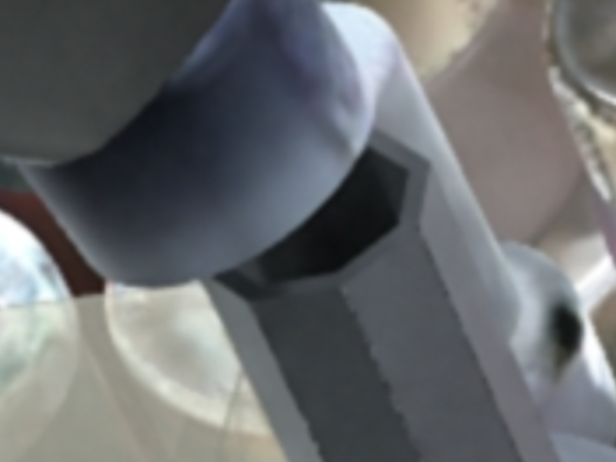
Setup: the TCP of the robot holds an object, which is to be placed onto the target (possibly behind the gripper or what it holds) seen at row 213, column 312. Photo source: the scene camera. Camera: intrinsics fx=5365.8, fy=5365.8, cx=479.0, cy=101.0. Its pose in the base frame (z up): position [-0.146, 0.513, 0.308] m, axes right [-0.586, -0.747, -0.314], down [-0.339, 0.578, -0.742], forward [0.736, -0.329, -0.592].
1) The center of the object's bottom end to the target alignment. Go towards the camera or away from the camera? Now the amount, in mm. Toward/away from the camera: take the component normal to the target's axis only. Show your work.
Leading end at (226, 165), target at (312, 213)
Gap along the axis ≈ 8.2 mm
Pushed straight on, it lands at (271, 261)
Its miss has a component of 26.2 px towards the camera
Scale that way ≈ 9.47 px/mm
Offset = 26.2 / 9.47 = 2.8 mm
Answer: away, 2.8 mm

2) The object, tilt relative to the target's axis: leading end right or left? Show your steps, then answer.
Leading end at (226, 165)
10 mm back along its center line: (146, 52)
If it were straight, that would be at (170, 44)
The difference has a component of 24.9 px left
At about 16.38 px/mm, that's 24.9 / 16.38 = 1.5 mm
Its tail end leans asin(1.5 / 10) = 9° that way, so its leading end points right
Answer: right

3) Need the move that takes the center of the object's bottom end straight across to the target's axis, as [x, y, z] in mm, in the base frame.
[1.3, -4.4, 0.0]

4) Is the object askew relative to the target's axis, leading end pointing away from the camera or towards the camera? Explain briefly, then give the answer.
Leading end at (226, 165)
10 mm back along its center line: (146, 52)
If it were straight, that would be at (170, 44)
The difference has a component of 5.3 px away from the camera
At about 9.25 px/mm, that's 5.3 / 9.25 = 0.6 mm
Its tail end leans asin(0.6 / 10) = 3° that way, so its leading end points towards the camera
Answer: towards

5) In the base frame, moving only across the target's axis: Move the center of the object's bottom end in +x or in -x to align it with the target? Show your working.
Move right ≈ 3.6 mm, along [-0.36, -0.93, 0.00]
Move away from the camera ≈ 2.8 mm, along [0.93, -0.36, 0.00]
x: 3.6 × -0.36 + 2.8 × 0.93 = 1.3 mm
Answer: +x

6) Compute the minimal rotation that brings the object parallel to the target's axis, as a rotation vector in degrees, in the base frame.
[7, -6, 0]

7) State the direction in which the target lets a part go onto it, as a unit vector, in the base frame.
[0.00, 0.00, -1.00]
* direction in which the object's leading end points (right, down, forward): [0.46, 0.70, 0.54]
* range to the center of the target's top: 34.1 cm
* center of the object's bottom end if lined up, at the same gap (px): (268, 117)
